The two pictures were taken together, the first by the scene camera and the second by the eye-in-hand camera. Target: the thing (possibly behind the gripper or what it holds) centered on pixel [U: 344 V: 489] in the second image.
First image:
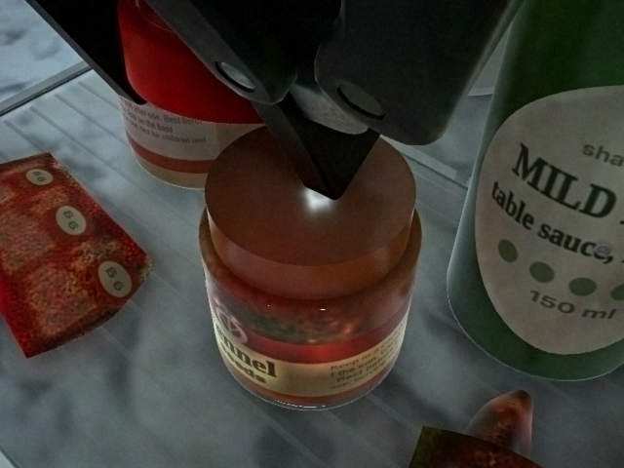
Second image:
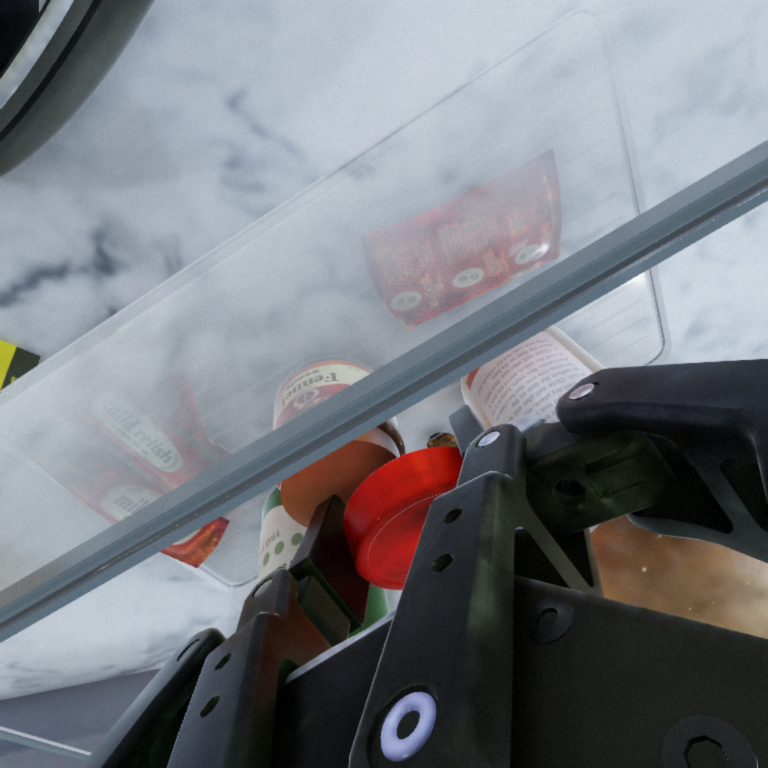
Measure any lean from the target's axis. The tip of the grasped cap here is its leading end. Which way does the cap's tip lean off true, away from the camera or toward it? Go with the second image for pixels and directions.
Toward

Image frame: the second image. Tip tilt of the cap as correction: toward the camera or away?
As correction, the tip should be tilted 5° away from the camera.

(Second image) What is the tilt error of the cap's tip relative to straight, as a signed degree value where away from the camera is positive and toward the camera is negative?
-5°

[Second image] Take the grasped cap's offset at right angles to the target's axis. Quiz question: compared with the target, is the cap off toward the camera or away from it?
Toward it

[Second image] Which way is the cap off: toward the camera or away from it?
Toward the camera, 2 mm.

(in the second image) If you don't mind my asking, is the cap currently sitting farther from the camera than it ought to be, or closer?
closer

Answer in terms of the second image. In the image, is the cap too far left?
No

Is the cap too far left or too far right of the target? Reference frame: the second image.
right

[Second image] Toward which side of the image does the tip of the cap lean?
Left

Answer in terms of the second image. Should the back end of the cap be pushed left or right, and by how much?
Left, 6°
